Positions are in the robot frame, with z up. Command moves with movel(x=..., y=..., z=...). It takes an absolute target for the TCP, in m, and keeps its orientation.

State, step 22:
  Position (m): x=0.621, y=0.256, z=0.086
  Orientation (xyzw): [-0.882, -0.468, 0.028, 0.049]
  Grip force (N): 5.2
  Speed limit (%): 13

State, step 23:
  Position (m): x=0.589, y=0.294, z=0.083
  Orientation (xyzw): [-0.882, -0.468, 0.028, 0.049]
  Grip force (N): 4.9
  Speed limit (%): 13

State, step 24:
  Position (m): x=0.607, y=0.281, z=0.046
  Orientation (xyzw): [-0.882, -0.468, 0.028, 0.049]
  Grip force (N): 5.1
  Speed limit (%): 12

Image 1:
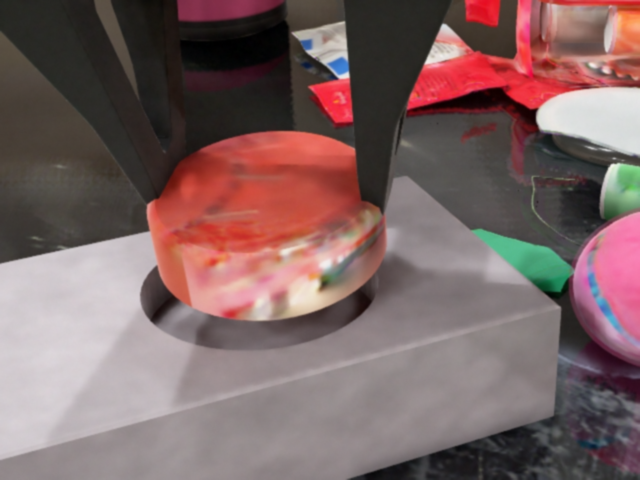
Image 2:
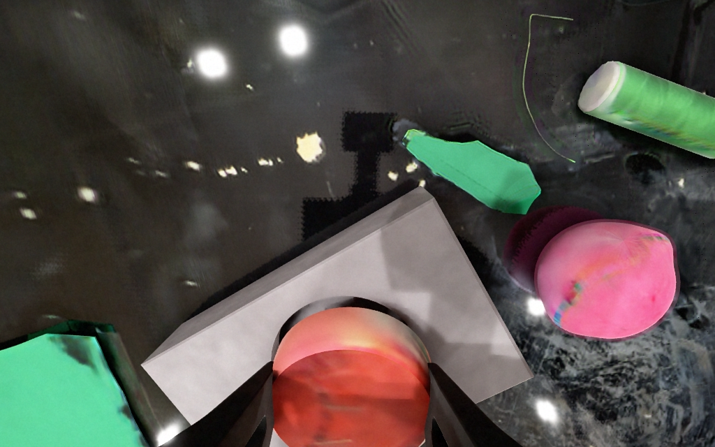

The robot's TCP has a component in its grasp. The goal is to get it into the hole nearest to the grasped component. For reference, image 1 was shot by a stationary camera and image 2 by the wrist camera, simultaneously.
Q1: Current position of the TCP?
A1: x=0.607, y=0.281, z=0.046
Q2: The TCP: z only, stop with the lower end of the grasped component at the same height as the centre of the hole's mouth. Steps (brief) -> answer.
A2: Now at x=0.607, y=0.281, z=0.046
Move by x=0.000, y=0.000, z=-0.006
x: 0.607 + 0.000 = 0.607
y: 0.281 + 0.000 = 0.281
z: 0.046 - 0.006 = 0.040
=> movel(x=0.607, y=0.281, z=0.040)
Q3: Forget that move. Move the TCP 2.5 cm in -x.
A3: movel(x=0.582, y=0.281, z=0.046)
